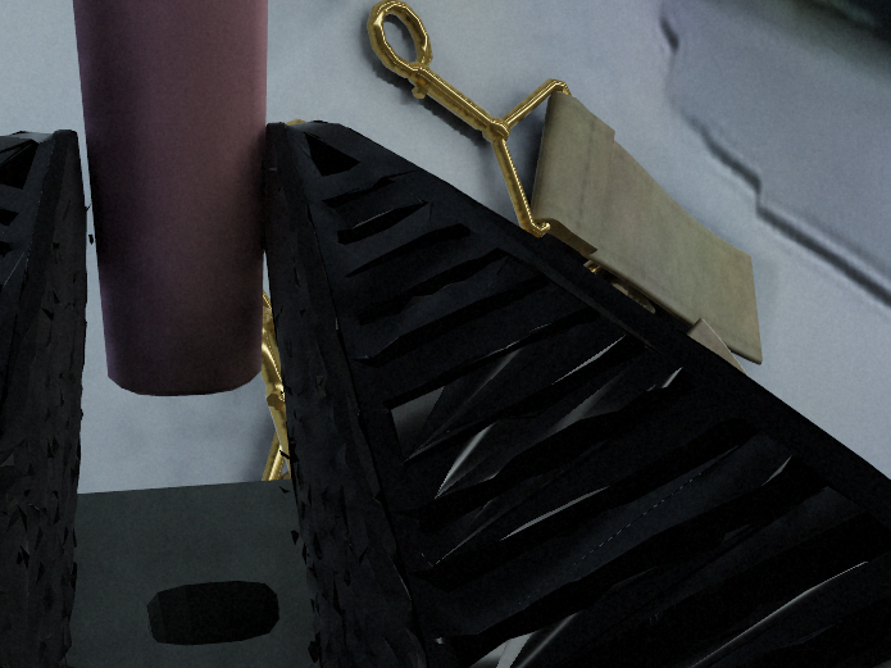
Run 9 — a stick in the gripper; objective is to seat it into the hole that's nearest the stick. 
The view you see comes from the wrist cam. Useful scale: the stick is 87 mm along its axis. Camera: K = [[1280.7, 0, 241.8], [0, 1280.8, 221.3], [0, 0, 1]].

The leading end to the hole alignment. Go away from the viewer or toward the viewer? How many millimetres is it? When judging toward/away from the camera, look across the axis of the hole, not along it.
0.7 mm toward
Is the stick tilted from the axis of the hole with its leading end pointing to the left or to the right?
left
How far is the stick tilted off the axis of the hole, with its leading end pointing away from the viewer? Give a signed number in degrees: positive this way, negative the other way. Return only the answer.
-2
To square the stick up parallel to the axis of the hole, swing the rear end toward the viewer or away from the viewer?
toward
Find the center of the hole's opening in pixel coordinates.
(212, 612)
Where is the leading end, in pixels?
(185, 377)
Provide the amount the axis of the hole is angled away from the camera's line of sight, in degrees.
31
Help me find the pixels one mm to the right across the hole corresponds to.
10.5
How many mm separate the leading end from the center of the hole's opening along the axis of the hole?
33.0 mm
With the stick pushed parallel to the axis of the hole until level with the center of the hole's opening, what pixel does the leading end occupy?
(215, 604)
